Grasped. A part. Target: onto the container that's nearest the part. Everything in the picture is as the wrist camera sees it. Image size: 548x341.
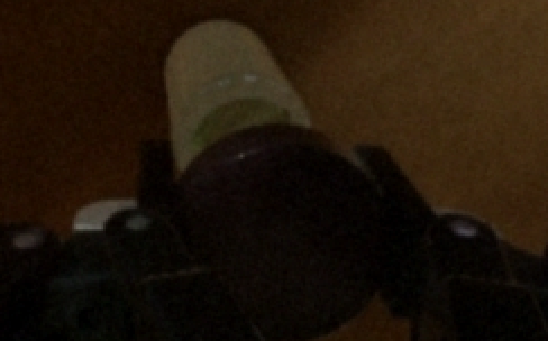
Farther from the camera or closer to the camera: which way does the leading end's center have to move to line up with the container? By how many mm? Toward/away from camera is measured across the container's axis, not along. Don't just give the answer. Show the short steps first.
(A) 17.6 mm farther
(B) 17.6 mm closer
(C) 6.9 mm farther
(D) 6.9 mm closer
Leading end at [271, 221], container at [248, 156]
Gap along the axis ≈ 51.3 mm
Pushed straight on, it lands at [241, 134]
Its miss has a component of 23.0 px closer to the camera
Scale that way ≈ 3.31 px/mm
Offset = 23.0 / 3.31 = 6.9 mm
=> C
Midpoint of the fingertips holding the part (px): [257, 177]
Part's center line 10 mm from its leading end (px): [280, 245]
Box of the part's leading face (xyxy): [166, 122, 375, 313]
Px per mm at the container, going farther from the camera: 3.3
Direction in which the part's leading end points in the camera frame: [-0.03, -0.26, 0.96]
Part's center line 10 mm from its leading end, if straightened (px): [280, 246]
